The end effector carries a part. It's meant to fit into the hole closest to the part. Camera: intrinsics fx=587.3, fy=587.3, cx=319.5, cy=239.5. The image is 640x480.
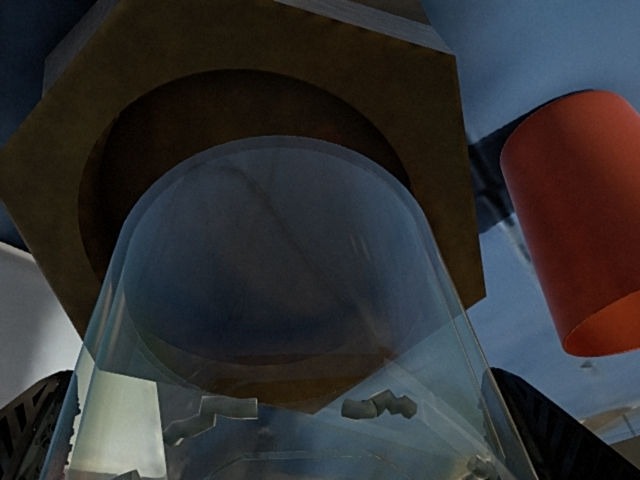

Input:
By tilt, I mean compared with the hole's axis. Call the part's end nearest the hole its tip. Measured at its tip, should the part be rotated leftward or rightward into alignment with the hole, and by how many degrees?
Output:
Rightward, 5.5°
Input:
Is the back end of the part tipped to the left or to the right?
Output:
right
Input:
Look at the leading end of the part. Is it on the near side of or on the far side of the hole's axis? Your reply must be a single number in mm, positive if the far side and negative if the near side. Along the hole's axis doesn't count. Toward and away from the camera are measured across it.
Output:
8.0
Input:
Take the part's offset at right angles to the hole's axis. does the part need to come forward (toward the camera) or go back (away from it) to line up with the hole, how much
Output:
forward, 8.0 mm
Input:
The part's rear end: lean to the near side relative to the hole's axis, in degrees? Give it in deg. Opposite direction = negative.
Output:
2.8
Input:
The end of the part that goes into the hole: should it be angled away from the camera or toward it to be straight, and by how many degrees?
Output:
Toward the camera, 2.8°
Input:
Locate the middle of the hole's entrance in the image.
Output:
(249, 238)
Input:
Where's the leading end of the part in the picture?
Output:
(279, 290)
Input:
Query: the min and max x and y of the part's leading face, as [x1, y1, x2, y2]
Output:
[112, 134, 437, 409]
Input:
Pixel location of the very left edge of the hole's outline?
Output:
(77, 210)
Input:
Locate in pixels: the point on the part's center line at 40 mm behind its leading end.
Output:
(287, 420)
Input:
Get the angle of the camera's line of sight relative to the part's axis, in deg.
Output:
33.5°
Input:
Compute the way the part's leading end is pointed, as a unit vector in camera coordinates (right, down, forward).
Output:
[-0.10, -0.48, 0.87]
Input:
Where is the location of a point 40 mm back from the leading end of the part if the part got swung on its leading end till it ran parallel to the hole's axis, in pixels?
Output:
(263, 426)
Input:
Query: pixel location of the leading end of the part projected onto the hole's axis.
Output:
(245, 255)
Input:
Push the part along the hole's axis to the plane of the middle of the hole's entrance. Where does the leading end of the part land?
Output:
(281, 272)
